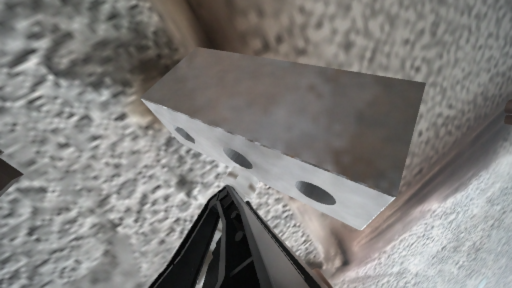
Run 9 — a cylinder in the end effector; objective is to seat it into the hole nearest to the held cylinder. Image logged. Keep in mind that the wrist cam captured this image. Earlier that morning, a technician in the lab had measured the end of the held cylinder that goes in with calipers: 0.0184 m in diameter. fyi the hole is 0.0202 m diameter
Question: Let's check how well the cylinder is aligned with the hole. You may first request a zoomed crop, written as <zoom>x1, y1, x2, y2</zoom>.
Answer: <zoom>190, 130, 310, 250</zoom>
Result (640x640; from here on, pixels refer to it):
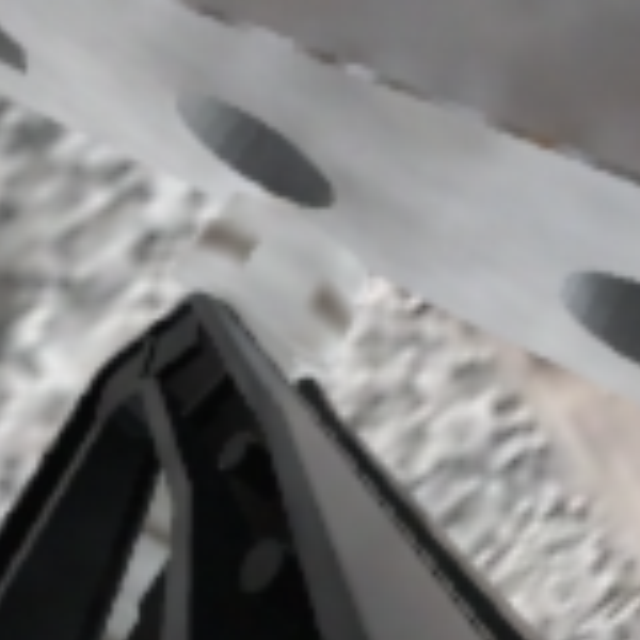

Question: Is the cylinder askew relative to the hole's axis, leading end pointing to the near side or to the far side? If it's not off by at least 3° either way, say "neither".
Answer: neither

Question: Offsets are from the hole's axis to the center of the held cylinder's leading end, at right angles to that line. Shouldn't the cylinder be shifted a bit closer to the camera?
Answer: No

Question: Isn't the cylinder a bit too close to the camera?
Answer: Yes

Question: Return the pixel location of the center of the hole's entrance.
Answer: (253, 152)

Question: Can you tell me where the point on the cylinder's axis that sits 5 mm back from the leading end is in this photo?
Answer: (275, 278)

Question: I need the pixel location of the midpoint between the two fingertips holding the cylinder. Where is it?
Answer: (216, 385)

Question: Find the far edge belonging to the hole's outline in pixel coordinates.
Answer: (241, 176)

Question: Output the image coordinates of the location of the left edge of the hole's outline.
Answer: (175, 99)

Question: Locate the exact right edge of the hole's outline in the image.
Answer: (332, 205)

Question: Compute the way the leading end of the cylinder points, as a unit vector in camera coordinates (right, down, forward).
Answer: [0.50, -0.77, 0.39]

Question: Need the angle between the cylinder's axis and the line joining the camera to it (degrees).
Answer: 76

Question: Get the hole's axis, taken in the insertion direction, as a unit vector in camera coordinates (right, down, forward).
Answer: [0.51, -0.76, 0.40]

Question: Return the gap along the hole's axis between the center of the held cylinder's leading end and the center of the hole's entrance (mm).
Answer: 5.6

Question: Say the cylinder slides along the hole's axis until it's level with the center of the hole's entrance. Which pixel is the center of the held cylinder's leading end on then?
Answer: (329, 192)

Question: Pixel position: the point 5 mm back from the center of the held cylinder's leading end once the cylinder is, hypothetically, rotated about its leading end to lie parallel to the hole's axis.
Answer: (274, 277)
